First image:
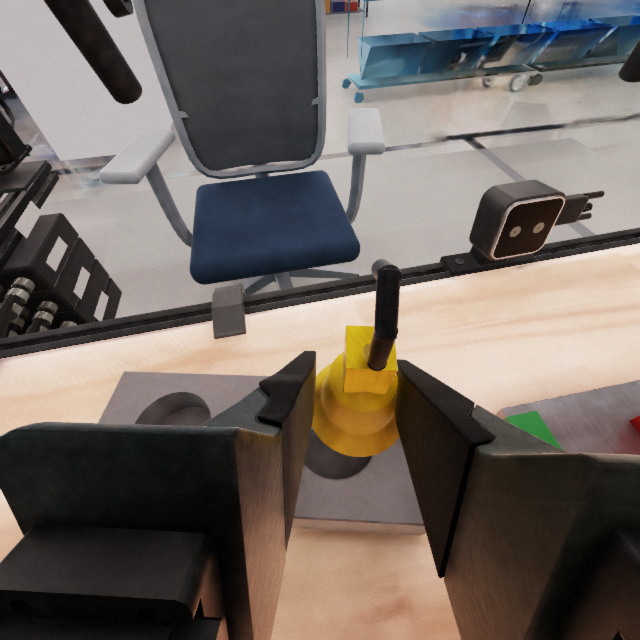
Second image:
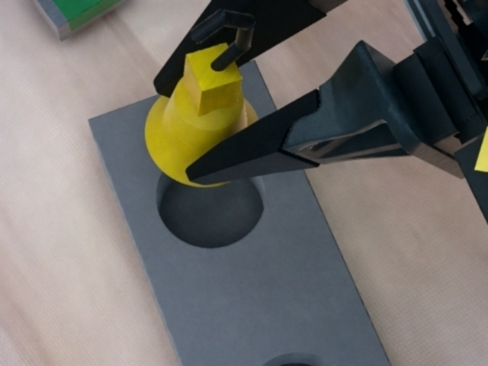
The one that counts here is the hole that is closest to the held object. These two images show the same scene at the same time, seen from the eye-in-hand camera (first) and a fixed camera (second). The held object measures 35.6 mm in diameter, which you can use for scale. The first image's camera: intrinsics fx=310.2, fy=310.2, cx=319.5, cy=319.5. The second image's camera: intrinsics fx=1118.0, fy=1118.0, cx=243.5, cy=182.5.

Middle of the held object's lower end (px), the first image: (356, 403)
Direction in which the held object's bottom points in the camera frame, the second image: [-0.10, 0.38, 0.92]
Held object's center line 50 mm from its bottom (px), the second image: (216, 54)
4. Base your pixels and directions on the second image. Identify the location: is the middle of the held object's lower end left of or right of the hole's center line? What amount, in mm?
Left, 1.2 mm
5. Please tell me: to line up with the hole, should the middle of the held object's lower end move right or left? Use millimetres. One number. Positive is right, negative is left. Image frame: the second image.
1.2
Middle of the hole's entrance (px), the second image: (210, 195)
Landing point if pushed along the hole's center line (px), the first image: (351, 438)
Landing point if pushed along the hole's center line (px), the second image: (206, 175)
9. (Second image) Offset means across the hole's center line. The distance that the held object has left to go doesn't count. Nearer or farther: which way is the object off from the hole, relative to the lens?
Farther
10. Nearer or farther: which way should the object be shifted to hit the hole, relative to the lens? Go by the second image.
Nearer
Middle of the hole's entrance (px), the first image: (335, 435)
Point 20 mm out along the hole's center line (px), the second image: (209, 175)
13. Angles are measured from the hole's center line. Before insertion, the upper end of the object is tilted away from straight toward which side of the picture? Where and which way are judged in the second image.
Right
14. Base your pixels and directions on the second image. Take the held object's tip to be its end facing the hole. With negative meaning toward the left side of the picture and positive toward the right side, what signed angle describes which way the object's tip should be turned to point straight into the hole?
+5°
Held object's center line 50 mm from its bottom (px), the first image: (374, 331)
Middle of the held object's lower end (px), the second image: (203, 133)
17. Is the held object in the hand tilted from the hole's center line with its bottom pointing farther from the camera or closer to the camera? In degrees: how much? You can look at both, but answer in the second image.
Closer, 3°
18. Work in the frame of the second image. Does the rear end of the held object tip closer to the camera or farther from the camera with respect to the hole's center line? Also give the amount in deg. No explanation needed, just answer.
Farther, 3°
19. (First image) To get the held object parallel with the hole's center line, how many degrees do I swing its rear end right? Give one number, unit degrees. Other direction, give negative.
-1
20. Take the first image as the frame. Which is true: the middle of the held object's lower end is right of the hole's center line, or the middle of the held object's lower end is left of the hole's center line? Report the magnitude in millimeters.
Right, 7.3 mm
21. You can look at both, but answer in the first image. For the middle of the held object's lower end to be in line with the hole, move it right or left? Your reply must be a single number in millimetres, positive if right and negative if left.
-7.3
